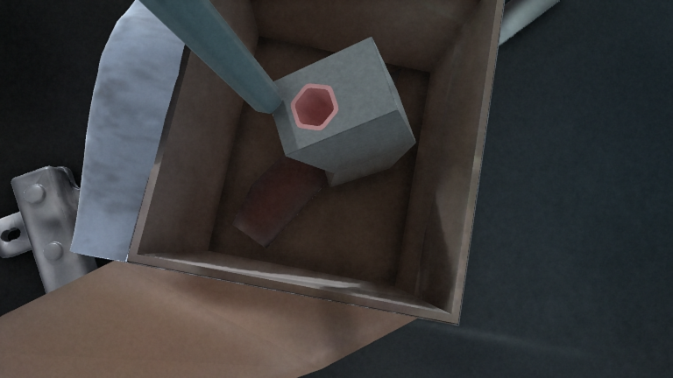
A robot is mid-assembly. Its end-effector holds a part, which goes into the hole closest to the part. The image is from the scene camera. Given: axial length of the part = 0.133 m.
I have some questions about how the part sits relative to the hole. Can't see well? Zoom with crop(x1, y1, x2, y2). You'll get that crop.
crop(190, 0, 390, 200)
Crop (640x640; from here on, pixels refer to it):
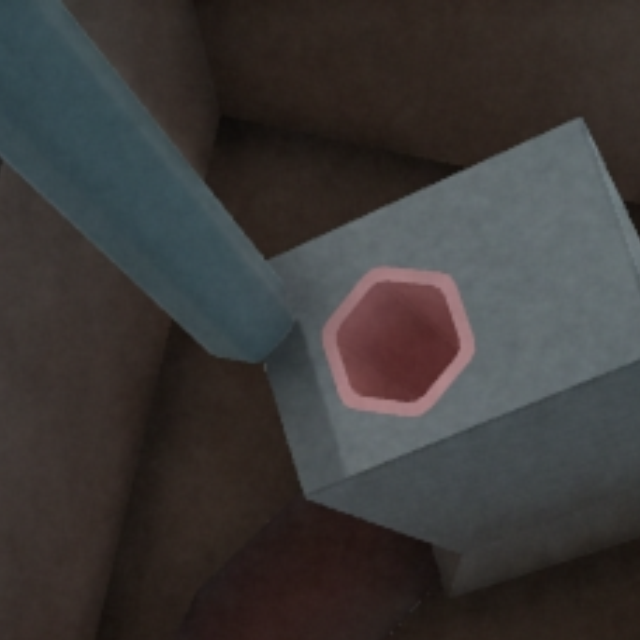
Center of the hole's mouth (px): (397, 341)
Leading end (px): (247, 318)
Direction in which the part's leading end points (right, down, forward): [0.18, 0.16, 0.97]
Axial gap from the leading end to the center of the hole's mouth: 2.0 mm
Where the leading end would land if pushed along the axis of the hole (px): (258, 325)
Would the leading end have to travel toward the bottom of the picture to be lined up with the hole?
Yes
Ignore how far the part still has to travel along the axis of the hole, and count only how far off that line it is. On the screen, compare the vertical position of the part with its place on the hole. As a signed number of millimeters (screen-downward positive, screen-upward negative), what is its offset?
-2.5 mm
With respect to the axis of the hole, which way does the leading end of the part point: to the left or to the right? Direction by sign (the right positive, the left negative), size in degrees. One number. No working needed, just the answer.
-6
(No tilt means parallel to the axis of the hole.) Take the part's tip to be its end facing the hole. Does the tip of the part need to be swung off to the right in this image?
Yes.
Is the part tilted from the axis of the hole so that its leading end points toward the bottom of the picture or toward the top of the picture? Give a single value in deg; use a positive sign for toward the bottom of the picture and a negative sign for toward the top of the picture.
5
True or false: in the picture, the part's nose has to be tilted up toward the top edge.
True
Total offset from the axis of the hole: 13.2 mm
